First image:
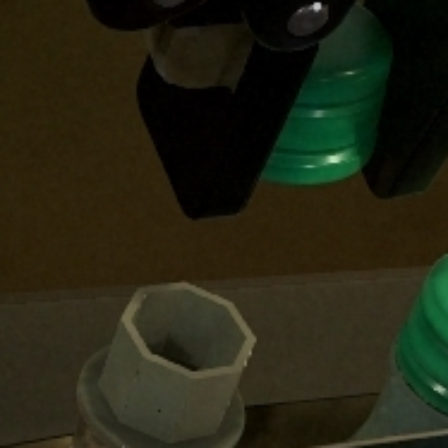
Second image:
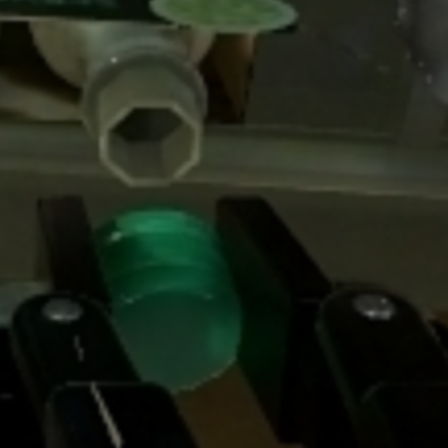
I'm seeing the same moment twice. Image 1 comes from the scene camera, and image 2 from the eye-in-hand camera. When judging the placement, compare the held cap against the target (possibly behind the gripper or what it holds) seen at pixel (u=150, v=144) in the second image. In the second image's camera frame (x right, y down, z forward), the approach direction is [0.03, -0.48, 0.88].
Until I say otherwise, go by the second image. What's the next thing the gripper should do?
Swing the held cap's rear end 3° left and 9° to the near side, pivoting on its leading end. Shift the held cap 4.0 mm right. Then push it straight on.
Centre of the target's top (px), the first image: (189, 328)
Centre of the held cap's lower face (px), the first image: (280, 135)
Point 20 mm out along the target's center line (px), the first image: (227, 227)
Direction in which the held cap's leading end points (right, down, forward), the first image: [-0.18, 0.79, 0.58]
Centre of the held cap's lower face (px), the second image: (146, 263)
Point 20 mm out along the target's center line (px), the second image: (161, 204)
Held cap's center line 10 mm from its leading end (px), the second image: (156, 311)
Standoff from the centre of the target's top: 35.4 mm
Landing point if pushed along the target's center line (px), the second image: (129, 149)
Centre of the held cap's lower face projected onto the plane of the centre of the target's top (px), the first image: (209, 320)
